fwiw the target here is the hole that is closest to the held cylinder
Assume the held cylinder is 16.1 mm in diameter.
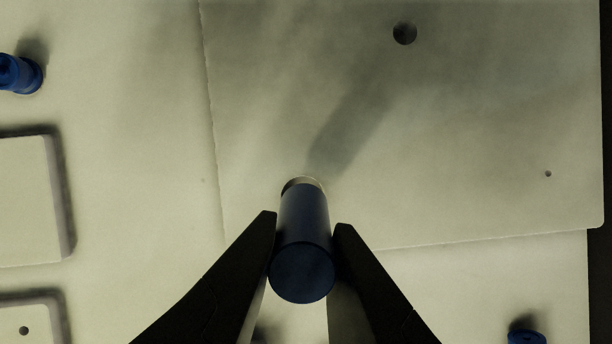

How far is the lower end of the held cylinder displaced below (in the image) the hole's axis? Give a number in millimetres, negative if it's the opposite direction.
0

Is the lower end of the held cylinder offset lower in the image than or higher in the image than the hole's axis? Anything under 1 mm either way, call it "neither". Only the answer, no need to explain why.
neither

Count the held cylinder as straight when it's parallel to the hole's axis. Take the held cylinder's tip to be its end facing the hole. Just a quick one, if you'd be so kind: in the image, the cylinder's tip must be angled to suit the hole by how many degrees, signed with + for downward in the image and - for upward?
+9°

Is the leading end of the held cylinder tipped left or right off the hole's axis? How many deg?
3 deg right
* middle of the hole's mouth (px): (302, 197)
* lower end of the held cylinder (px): (303, 205)
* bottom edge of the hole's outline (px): (302, 219)
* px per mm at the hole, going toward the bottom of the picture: 2.6

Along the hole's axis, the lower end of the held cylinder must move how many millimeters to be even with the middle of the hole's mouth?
Hard to tell when looking along the axis: roughly 15 to 32 mm. A side view would settle it.
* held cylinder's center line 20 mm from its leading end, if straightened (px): (306, 216)
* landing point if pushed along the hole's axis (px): (301, 197)
